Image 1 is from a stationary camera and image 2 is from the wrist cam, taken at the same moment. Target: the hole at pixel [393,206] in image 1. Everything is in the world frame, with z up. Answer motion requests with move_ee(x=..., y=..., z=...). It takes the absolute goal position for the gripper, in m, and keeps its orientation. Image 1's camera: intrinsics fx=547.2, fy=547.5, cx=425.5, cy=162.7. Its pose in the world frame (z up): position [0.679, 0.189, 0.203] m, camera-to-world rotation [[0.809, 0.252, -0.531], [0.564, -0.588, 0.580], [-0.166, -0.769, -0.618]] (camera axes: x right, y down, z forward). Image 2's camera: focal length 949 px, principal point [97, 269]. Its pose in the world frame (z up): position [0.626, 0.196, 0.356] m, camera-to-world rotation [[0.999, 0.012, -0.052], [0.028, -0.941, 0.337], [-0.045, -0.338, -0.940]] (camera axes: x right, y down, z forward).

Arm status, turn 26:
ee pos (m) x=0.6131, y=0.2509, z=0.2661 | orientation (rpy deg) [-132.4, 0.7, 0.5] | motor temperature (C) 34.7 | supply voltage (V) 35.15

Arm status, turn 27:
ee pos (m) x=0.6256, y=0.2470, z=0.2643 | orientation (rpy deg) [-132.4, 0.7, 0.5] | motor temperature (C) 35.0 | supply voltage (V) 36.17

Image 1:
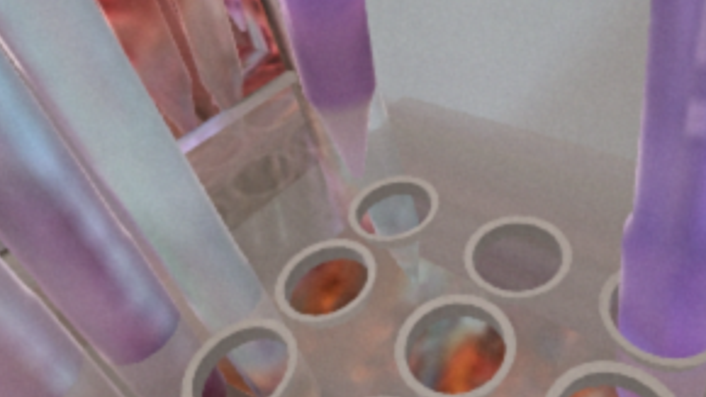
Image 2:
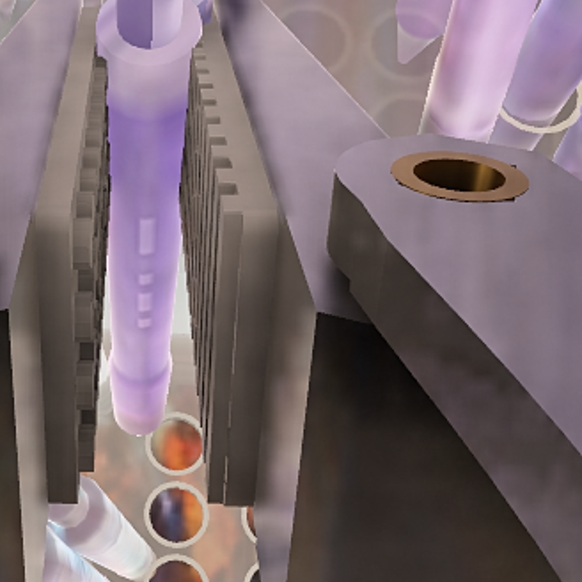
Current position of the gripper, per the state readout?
x=0.6256, y=0.2470, z=0.2643
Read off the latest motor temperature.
35.0 C
